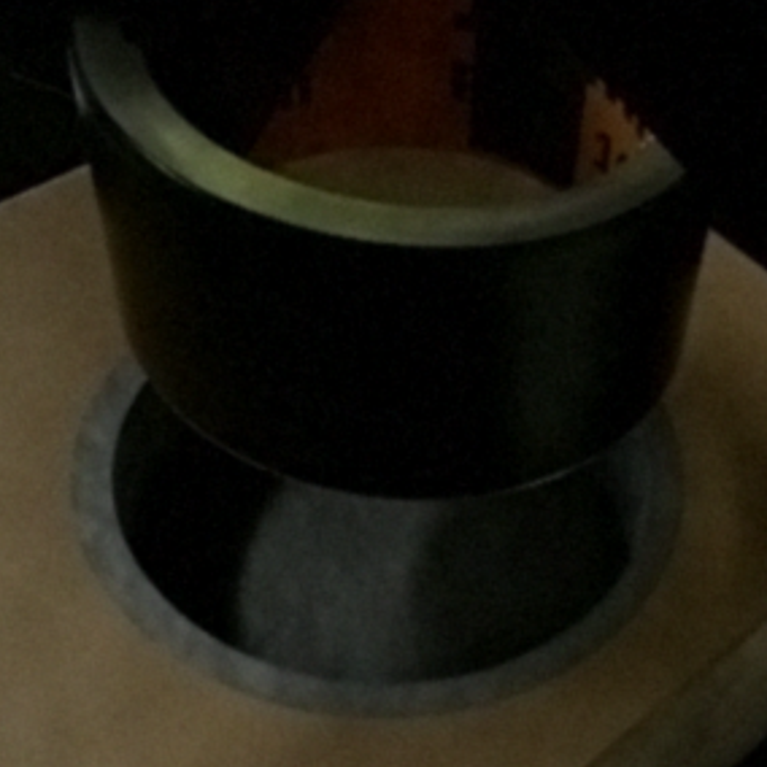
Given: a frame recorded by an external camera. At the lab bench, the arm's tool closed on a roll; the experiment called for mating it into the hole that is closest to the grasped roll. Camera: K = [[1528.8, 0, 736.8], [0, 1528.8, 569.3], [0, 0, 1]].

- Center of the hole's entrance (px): (391, 461)
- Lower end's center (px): (414, 291)
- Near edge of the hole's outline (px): (387, 684)
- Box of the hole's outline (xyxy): [112, 282, 650, 683]
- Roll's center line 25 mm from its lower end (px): (422, 40)
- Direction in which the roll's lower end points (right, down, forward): [-0.19, 0.59, 0.79]
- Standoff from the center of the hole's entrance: 18.8 mm
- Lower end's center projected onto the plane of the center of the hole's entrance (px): (411, 434)

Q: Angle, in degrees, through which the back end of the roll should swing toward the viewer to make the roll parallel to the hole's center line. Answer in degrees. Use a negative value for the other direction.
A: 0

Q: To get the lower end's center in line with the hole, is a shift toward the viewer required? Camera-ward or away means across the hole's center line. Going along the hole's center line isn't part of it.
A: Yes

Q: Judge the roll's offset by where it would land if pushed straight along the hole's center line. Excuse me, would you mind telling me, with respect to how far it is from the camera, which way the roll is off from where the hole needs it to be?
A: Too far from the camera
